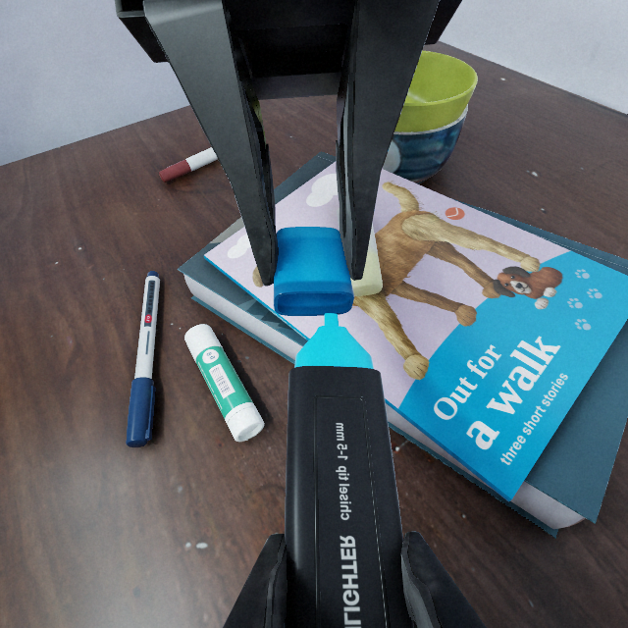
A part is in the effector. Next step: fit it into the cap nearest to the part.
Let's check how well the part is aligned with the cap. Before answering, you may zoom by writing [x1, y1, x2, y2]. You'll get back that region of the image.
[250, 200, 440, 390]
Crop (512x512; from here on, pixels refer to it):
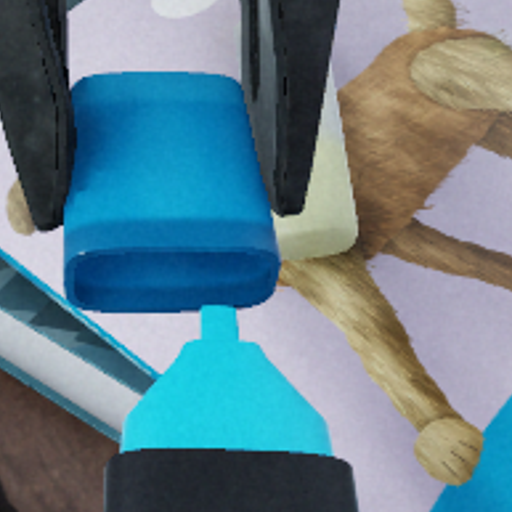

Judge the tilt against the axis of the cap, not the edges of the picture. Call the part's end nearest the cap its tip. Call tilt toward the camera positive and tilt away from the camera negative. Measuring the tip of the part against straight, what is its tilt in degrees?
-5.1°
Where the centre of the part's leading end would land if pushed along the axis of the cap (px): (216, 295)
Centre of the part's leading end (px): (217, 307)
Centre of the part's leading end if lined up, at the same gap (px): (173, 292)
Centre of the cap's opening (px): (172, 280)

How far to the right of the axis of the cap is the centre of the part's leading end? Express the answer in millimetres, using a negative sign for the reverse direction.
5.3

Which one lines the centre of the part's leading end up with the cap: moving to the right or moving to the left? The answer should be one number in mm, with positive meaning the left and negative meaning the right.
5.3
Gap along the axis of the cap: 1.9 mm

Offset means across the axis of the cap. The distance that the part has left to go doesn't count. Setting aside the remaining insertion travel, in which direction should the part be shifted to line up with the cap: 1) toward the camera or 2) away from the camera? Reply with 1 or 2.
1

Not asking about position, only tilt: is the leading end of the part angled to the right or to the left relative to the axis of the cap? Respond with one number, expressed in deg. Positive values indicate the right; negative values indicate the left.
3.1

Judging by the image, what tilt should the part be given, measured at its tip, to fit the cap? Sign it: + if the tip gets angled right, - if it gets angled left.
-3.1°
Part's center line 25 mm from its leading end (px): (226, 479)
